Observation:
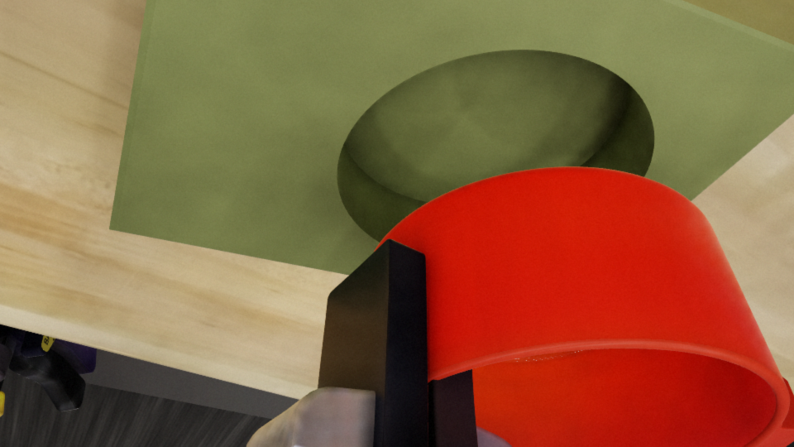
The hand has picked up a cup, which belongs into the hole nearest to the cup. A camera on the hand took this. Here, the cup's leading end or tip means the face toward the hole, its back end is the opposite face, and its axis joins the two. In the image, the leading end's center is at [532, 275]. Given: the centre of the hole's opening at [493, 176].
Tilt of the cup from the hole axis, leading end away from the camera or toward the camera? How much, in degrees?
Away, 1°

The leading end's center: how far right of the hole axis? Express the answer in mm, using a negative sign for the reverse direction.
4

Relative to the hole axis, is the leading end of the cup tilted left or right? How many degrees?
Right, 1°
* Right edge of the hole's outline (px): [654, 143]
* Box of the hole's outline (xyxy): [337, 50, 653, 264]
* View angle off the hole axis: 50°
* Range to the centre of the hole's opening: 16.0 cm
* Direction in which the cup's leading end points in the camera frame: [-0.02, -0.77, 0.63]
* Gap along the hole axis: 28 mm
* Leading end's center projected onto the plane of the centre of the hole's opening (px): [510, 173]
